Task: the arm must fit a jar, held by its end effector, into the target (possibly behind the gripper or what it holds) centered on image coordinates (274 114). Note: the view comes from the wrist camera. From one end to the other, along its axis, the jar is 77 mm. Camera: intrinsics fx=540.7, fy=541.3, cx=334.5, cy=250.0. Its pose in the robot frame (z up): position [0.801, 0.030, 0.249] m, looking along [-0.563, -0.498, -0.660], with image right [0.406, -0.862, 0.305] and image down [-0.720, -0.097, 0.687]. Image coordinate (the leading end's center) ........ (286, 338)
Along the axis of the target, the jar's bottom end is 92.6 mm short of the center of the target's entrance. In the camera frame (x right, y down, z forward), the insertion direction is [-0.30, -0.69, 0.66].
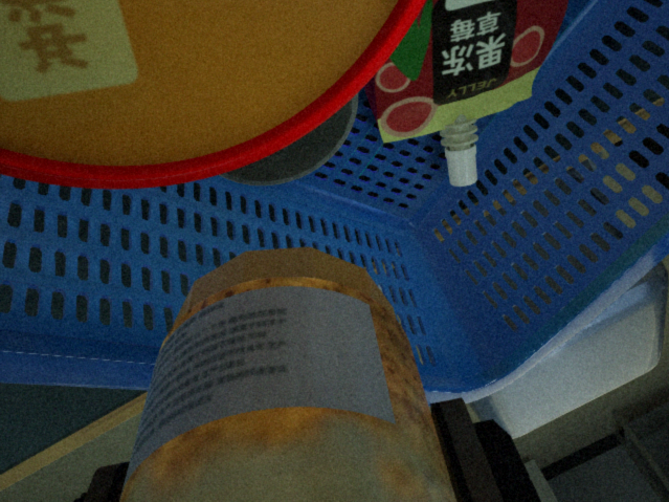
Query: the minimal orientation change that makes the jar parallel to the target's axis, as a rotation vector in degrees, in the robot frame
[17, -6, 0]

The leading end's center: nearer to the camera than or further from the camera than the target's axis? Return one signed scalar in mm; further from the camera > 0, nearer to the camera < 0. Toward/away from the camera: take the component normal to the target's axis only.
10.5

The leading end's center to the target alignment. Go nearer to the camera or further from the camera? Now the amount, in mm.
Nearer, 10.5 mm

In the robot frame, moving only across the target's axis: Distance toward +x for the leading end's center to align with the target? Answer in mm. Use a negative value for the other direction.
21.3

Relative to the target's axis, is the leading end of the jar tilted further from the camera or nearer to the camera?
Further

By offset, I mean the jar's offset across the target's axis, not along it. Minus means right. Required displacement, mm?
-21.7 mm

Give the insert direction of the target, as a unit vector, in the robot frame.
[0.00, 0.00, -1.00]

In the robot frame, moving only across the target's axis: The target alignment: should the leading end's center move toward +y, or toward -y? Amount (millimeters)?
-y, 11.3 mm

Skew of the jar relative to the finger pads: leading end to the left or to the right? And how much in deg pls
0°

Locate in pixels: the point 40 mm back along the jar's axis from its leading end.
(289, 459)

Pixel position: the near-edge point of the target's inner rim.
(249, 36)

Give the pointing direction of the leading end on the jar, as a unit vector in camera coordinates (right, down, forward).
[-0.09, -0.55, 0.83]

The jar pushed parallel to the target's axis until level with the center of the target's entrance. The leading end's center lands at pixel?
(229, 153)
